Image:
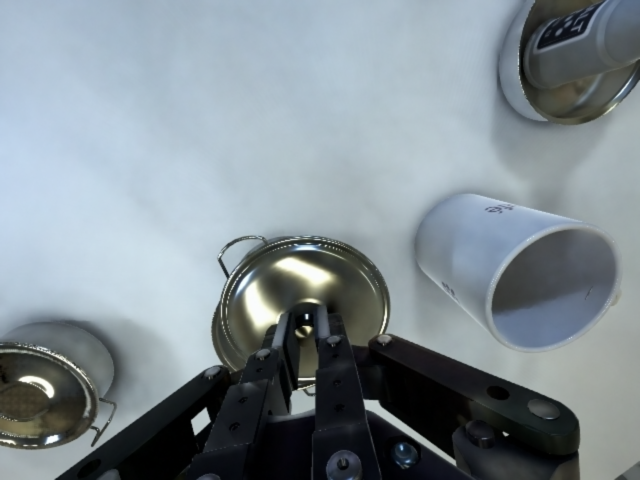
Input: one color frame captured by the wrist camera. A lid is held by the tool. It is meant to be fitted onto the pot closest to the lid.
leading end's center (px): (306, 315)
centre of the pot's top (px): (288, 332)
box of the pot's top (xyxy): [211, 264, 361, 391]
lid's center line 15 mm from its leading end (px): (306, 332)
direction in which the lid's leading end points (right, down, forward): [-0.06, -0.34, 0.94]
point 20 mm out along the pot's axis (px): (289, 354)
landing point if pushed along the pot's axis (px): (304, 303)
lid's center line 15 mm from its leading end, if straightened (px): (308, 331)
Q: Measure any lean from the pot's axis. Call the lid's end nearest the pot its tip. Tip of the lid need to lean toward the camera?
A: No
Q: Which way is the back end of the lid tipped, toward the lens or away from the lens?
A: Away from the lens
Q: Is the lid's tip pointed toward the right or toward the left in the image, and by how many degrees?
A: Toward the right, 3°
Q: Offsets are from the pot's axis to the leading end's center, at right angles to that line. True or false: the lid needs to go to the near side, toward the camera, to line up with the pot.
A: False
